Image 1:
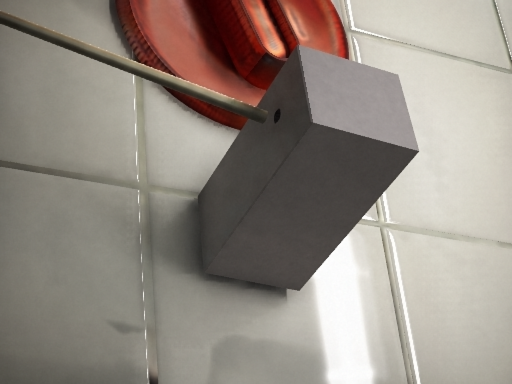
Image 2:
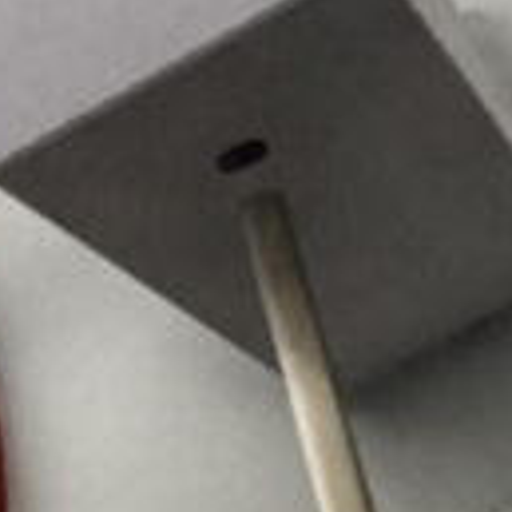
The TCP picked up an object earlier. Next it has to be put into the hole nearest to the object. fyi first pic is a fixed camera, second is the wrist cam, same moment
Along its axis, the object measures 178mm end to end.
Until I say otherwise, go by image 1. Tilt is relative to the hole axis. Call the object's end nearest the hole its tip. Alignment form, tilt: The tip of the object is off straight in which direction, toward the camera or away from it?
The tip is off straight by 4° toward the camera.

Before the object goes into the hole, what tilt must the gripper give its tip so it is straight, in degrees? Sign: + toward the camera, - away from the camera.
-4°

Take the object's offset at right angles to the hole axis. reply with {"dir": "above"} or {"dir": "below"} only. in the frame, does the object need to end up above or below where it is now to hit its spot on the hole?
{"dir": "above"}

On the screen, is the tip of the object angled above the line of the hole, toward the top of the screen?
No

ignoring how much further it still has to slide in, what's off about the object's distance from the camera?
it's too far
